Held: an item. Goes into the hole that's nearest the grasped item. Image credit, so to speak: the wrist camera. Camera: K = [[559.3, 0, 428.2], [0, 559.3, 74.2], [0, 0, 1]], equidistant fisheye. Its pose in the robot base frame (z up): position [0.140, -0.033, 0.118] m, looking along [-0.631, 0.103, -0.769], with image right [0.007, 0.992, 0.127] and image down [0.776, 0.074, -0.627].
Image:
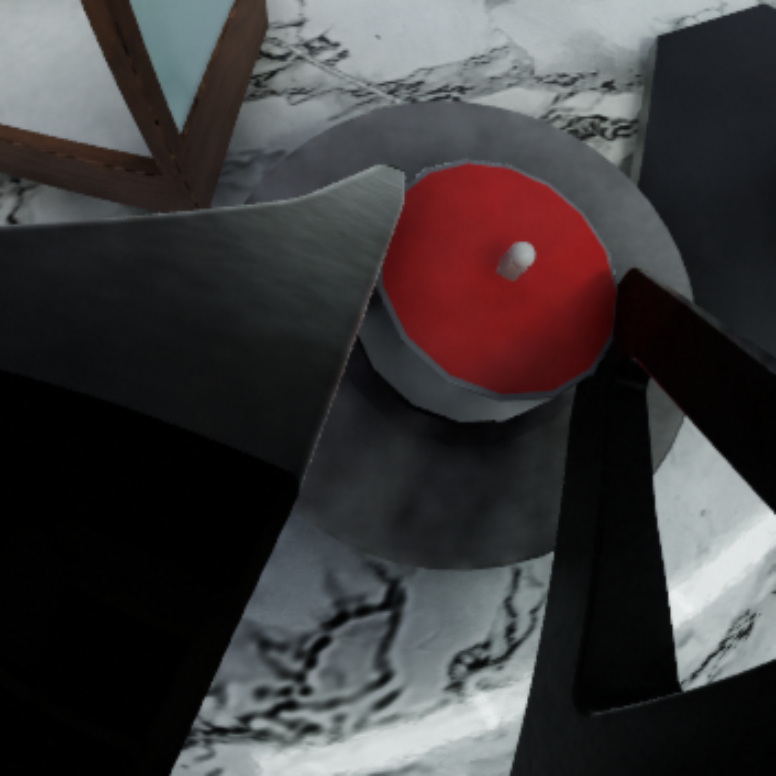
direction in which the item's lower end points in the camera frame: [-0.32, 0.69, 0.65]

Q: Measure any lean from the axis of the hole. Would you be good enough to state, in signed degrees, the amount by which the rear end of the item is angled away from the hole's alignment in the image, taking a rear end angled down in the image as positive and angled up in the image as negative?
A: -7°
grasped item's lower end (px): (469, 306)

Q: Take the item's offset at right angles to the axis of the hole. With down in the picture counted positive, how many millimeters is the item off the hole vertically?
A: 0.9 mm

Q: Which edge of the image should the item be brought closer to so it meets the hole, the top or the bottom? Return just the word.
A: top

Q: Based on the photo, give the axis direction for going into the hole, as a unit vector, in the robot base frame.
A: [0.00, 0.00, -1.00]

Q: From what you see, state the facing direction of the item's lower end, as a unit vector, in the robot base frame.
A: [0.12, -0.20, -0.97]
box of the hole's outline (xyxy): [354, 208, 581, 424]

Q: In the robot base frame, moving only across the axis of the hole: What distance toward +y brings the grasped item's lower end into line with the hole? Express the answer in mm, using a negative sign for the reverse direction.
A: 1.5
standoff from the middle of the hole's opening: 6.4 mm
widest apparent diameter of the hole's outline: 229 px
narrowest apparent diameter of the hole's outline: 212 px
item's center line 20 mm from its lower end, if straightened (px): (499, 264)
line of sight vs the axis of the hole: 19 degrees
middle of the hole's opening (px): (470, 310)
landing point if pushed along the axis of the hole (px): (462, 315)
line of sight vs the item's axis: 32 degrees
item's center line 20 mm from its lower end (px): (526, 249)

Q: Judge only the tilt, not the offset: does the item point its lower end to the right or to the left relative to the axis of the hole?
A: left
